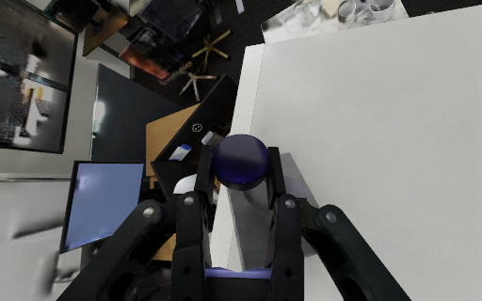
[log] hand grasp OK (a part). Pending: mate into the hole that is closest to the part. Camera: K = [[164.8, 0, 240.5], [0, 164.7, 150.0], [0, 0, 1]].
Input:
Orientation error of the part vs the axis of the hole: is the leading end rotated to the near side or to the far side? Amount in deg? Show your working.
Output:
If it were straight, the part would be seen about 35° from end-on
It's seen about 25° from end-on
Its tail end leans 35 - 25 = 10° to the near side, so its leading end points to the far side
So: 10 degrees to the far side
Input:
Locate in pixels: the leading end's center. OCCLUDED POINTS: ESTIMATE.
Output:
[240, 165]
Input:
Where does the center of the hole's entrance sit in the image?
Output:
[265, 187]
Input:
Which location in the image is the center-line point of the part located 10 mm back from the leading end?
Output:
[240, 159]
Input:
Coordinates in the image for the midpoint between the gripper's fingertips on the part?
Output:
[240, 153]
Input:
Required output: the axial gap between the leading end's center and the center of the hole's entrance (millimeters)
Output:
33.2
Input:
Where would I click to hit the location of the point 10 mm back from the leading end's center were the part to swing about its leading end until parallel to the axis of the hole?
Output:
[241, 157]
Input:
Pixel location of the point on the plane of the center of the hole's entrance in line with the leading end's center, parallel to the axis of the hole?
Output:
[239, 186]
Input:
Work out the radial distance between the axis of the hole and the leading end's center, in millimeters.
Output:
24.1
